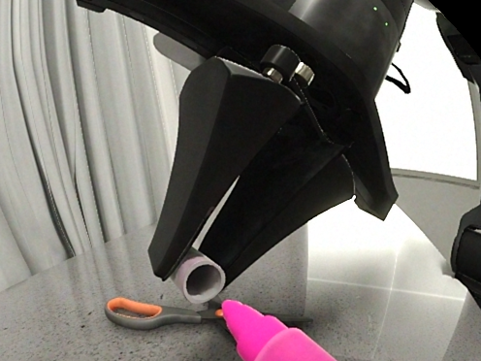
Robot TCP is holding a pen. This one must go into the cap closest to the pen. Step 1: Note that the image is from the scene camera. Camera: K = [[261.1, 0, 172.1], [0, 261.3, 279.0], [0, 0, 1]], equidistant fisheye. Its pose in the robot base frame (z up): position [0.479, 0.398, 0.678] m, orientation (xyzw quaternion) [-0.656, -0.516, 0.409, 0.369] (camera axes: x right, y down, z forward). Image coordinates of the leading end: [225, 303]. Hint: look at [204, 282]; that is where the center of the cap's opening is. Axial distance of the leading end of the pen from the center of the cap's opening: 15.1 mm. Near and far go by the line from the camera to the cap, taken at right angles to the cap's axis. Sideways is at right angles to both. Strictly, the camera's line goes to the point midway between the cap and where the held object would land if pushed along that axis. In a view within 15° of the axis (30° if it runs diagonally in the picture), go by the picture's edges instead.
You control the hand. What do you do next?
It's lined up and straight, so slide it straight in.

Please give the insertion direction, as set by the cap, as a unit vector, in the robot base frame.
[-0.99, -0.16, 0.04]

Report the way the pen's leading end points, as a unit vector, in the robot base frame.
[-0.99, -0.15, 0.05]

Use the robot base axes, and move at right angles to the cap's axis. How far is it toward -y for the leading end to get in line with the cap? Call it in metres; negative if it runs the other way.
-0.0002
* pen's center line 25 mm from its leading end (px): [279, 359]
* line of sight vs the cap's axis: 34 degrees
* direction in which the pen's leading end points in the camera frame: [-0.29, -0.38, 0.88]
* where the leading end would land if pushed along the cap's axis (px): [203, 282]
